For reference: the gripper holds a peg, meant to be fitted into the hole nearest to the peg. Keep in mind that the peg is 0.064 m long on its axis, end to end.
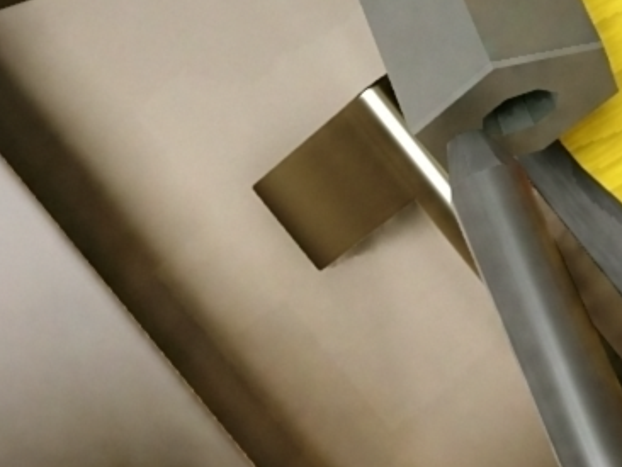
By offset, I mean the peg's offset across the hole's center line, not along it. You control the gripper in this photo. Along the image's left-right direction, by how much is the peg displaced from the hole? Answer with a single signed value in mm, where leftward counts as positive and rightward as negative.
+5.7 mm

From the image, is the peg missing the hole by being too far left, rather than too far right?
Yes

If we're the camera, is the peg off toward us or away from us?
toward us
